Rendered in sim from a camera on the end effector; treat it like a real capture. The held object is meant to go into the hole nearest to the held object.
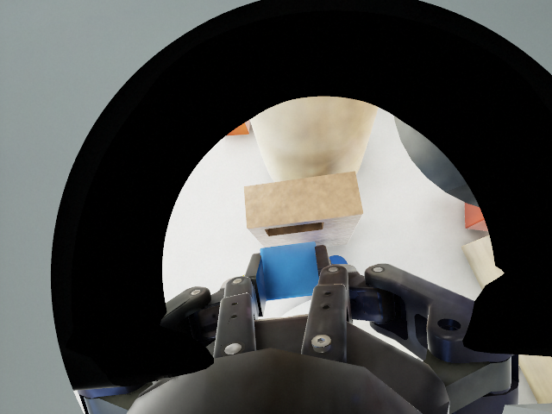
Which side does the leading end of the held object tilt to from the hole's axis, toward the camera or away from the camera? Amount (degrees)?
toward, 1°

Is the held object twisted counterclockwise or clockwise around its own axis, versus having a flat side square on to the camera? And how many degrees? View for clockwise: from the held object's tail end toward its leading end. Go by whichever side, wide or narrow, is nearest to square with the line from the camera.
clockwise, 2°

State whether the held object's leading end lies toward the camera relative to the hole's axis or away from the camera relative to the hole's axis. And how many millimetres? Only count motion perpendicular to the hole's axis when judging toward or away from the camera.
Unclear from this view: somewhere between 15.0 mm toward and 3.0 mm toward. I'd look again from closer, or from another side.
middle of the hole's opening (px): [294, 229]
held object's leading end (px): [287, 246]
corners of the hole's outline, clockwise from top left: [263, 229], [323, 221], [323, 229], [268, 236]
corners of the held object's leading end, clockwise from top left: [258, 247], [315, 240], [313, 245], [261, 251]
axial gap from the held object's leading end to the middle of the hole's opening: 11.9 mm
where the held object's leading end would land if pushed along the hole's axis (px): [285, 227]
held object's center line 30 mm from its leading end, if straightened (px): [292, 297]
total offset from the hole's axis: 10.0 mm
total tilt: 1°
